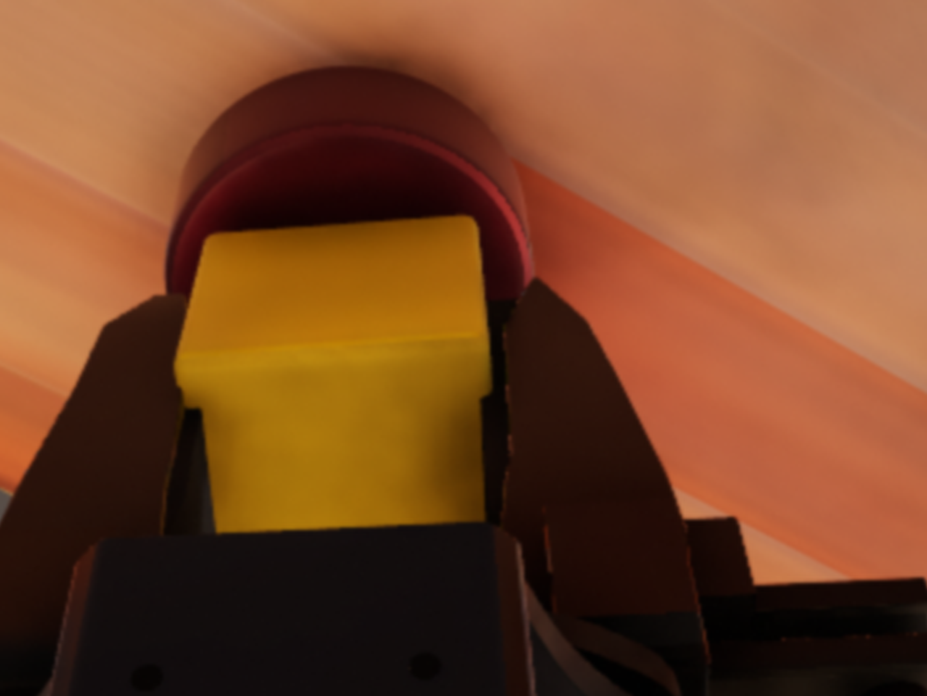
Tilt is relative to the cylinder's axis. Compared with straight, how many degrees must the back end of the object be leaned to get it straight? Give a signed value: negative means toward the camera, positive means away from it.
+8°
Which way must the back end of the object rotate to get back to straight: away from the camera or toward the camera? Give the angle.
Away from the camera, 8°
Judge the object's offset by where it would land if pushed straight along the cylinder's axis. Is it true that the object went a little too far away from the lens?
Yes
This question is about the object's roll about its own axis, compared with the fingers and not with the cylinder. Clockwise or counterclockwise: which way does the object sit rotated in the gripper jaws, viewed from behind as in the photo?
Counterclockwise
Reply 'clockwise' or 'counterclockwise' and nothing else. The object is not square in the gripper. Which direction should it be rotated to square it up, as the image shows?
clockwise
